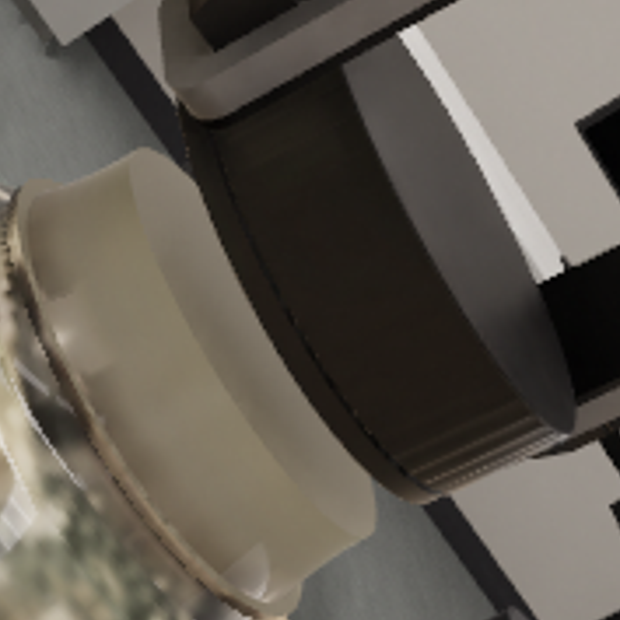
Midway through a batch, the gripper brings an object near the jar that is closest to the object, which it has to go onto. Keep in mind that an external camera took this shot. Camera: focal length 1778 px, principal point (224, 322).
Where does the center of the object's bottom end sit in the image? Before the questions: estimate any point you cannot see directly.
(314, 270)
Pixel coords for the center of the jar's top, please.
(258, 338)
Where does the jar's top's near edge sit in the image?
(212, 368)
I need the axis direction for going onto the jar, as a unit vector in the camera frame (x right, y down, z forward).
[-0.83, 0.51, 0.22]
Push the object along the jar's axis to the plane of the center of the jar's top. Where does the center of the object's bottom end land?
(249, 310)
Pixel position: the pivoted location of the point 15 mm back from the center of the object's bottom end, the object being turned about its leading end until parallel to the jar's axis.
(418, 207)
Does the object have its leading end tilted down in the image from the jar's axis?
no
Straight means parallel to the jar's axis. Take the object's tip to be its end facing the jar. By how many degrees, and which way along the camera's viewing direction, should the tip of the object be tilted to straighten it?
4.9° toward the camera
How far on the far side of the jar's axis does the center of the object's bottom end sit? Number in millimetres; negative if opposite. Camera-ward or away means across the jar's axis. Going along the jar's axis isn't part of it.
4.4
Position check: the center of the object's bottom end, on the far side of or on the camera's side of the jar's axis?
far side
